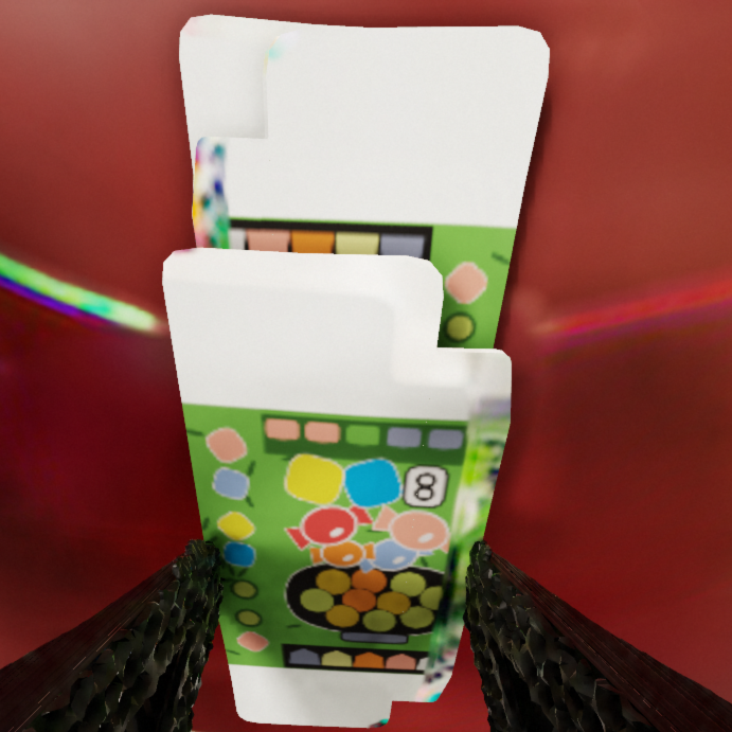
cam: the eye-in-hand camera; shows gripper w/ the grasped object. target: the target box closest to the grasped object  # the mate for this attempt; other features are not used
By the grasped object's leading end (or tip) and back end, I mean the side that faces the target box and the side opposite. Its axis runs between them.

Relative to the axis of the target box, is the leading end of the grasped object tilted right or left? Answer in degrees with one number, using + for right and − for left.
-0.4
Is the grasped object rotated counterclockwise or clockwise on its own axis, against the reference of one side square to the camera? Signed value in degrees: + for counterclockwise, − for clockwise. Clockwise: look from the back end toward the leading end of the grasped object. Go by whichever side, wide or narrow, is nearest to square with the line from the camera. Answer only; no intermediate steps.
+0.4
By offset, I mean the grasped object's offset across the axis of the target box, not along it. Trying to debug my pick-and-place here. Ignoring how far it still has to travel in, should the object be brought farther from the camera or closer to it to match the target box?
Closer
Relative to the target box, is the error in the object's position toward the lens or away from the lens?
Away from the lens
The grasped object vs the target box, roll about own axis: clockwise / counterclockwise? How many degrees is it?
counterclockwise, 0.5°
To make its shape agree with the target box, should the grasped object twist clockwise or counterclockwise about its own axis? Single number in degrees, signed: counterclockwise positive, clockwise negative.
-0.5
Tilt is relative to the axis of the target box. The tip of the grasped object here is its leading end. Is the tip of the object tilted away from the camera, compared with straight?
Yes
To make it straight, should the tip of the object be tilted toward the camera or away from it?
The tip should be tilted 4.5° toward the camera.
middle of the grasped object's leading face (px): (340, 558)
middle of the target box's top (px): (346, 404)
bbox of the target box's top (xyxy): [191, 23, 544, 589]
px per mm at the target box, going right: 4.3
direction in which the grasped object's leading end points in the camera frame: [0.04, -0.44, 0.90]
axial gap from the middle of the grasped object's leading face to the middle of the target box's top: 19 mm
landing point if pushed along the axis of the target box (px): (343, 500)
